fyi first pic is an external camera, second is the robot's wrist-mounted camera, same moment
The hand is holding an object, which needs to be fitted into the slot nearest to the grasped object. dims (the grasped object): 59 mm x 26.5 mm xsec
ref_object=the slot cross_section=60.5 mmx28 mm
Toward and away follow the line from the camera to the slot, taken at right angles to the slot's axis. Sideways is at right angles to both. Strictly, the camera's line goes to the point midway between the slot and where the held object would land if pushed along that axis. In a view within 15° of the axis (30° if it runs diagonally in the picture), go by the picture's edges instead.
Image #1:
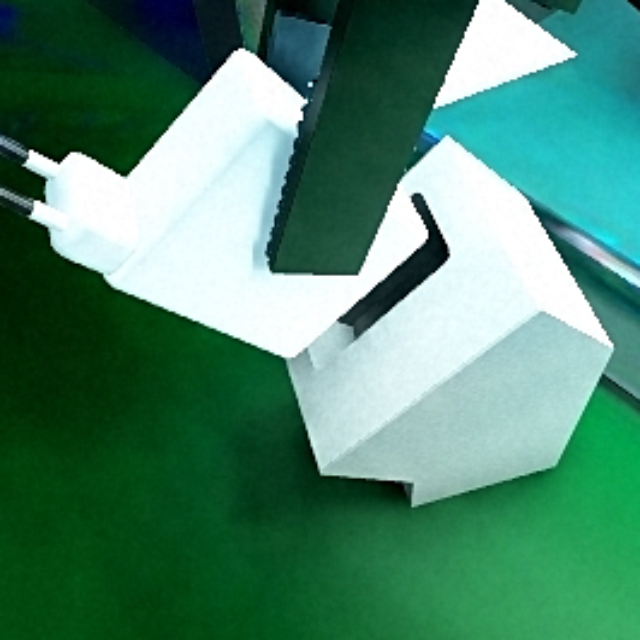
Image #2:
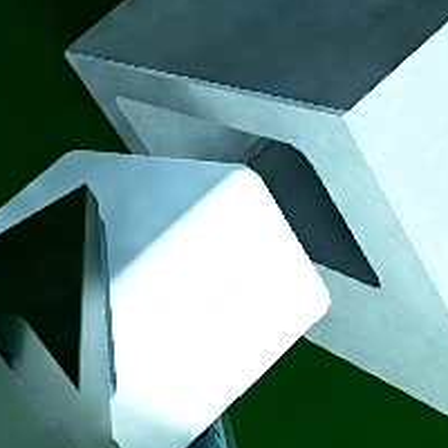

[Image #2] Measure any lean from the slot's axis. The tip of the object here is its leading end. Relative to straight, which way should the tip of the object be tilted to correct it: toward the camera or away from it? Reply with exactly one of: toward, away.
toward
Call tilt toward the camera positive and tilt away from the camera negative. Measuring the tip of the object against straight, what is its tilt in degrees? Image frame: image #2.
-6°
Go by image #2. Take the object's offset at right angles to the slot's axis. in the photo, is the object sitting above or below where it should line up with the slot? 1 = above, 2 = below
1
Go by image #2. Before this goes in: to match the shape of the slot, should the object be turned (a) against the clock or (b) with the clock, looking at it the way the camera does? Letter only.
b
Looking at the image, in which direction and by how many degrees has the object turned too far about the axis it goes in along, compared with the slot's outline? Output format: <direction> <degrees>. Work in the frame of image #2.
counterclockwise 5
